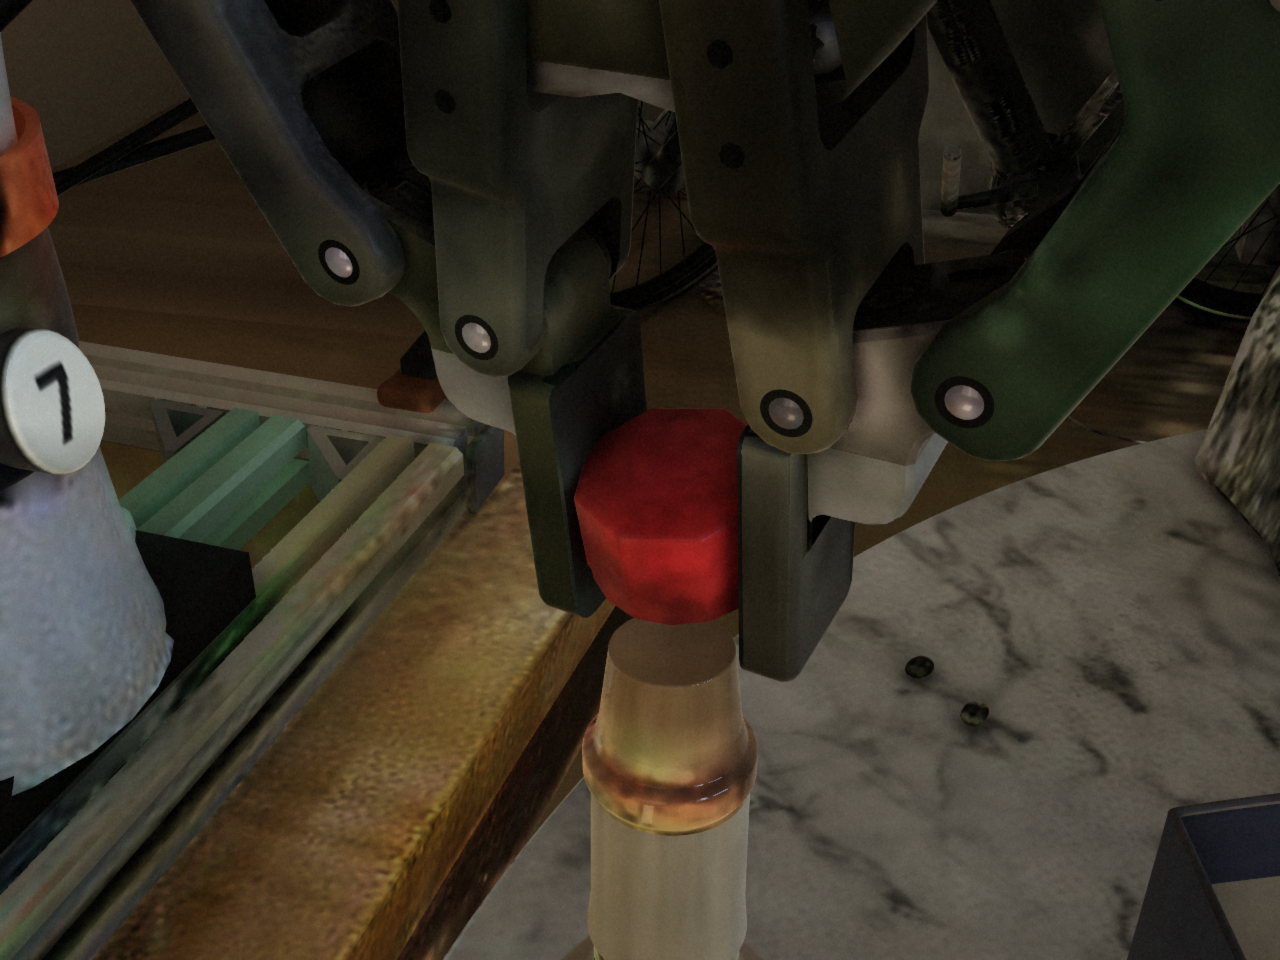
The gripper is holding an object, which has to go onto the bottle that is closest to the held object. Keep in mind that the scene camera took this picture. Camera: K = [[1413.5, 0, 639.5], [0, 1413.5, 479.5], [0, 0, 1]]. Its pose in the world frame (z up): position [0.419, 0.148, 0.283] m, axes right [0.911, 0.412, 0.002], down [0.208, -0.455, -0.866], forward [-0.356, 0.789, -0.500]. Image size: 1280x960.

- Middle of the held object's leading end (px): (685, 552)
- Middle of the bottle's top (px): (672, 646)
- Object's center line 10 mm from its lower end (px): (678, 496)
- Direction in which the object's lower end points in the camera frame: [0.12, 0.72, 0.68]
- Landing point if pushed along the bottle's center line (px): (682, 687)
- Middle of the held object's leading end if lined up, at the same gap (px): (674, 514)
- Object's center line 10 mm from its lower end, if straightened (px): (687, 484)
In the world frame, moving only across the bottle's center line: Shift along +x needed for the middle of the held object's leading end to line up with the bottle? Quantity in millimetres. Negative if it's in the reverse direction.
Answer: -5.0
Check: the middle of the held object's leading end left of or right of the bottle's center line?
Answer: Right
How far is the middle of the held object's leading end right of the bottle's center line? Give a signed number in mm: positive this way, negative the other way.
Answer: 1.6
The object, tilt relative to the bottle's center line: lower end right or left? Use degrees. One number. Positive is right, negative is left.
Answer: 6
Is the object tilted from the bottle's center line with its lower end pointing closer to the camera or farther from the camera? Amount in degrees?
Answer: Farther, 13°
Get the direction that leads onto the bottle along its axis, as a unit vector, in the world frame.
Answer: [0.00, 0.00, -1.00]
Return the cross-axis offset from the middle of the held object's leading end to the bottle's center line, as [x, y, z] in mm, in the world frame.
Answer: [-5.0, 7.8, 0.0]
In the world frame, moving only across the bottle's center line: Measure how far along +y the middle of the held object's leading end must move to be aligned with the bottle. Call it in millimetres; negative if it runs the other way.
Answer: 7.8
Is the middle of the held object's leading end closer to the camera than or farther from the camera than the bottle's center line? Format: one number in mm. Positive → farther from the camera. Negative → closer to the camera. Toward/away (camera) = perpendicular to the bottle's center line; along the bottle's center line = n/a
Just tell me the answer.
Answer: -9.1
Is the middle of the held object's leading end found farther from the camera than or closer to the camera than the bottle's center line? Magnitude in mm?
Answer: Closer, 9.1 mm
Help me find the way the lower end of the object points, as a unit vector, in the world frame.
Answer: [0.01, 0.25, -0.97]
